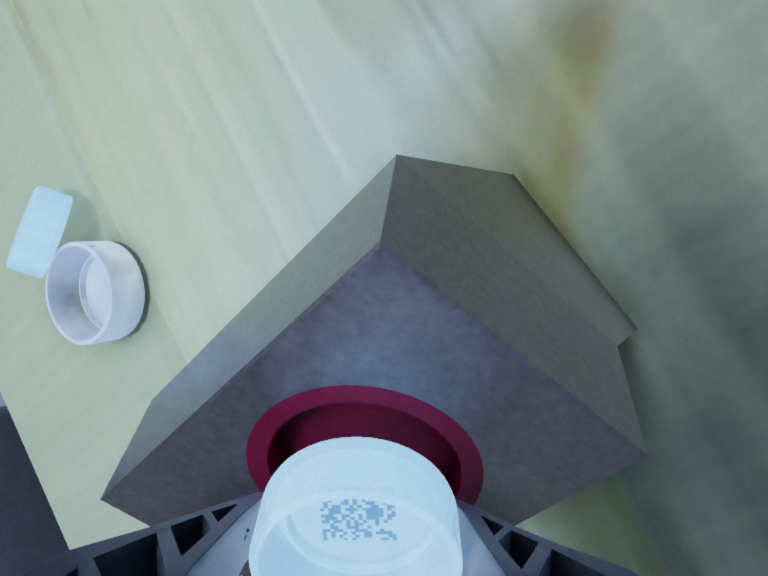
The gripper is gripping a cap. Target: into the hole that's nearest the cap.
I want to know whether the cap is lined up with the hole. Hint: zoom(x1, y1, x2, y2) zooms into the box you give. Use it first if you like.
zoom(210, 216, 570, 576)
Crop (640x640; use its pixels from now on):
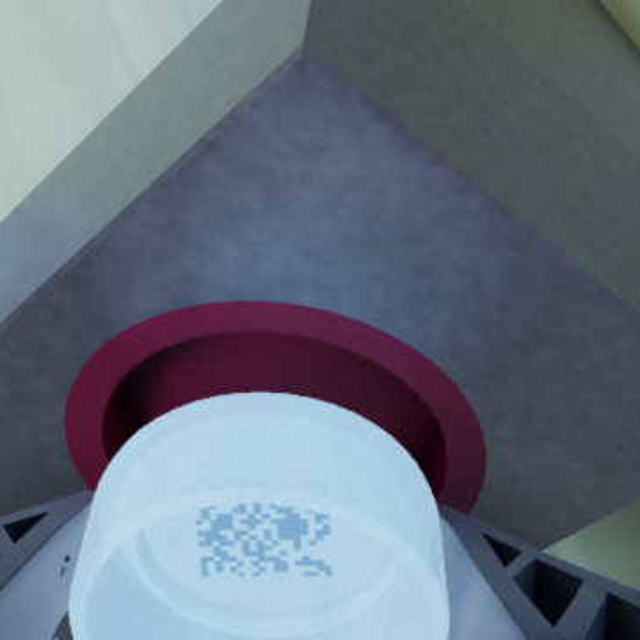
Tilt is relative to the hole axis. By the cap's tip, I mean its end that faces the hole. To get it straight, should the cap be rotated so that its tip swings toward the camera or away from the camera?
Toward the camera
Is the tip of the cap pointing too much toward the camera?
No
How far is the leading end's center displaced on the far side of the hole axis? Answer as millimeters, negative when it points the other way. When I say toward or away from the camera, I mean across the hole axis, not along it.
-4.8
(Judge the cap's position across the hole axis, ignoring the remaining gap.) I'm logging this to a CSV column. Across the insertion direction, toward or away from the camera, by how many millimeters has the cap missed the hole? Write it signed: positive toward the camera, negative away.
4.8
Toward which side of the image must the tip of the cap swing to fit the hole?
Right
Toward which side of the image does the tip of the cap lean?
Left
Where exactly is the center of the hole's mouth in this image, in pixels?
[272, 454]
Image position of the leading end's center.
[266, 516]
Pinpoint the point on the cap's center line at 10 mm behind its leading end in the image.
[260, 604]
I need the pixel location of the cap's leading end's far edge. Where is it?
[250, 629]
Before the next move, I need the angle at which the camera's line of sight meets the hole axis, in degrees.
52°
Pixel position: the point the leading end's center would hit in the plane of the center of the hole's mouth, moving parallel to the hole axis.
[280, 425]
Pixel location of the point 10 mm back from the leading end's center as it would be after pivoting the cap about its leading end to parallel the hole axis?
[252, 612]
